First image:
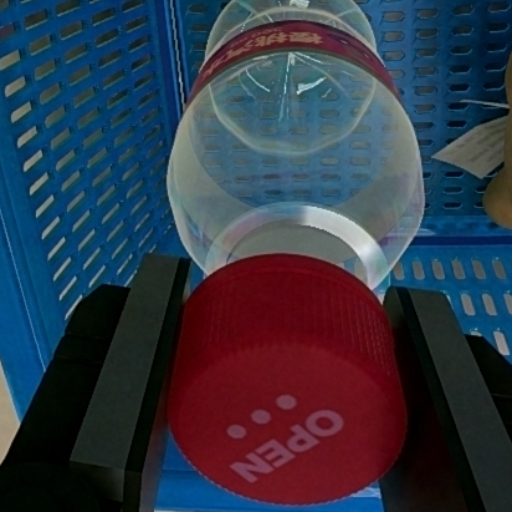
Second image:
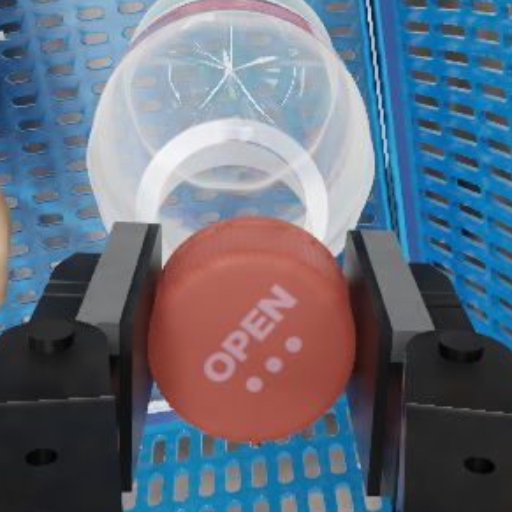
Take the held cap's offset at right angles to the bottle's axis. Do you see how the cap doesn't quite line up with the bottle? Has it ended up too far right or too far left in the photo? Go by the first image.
It's ended up too far left.
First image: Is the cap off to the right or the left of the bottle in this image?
The left
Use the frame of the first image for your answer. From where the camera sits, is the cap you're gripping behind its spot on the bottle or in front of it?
In front
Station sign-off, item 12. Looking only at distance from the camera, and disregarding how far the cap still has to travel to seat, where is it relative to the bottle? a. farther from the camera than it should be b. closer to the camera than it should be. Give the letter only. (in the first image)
b
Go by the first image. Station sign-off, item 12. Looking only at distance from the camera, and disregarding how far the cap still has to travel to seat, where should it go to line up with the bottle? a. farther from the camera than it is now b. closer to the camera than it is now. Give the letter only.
a
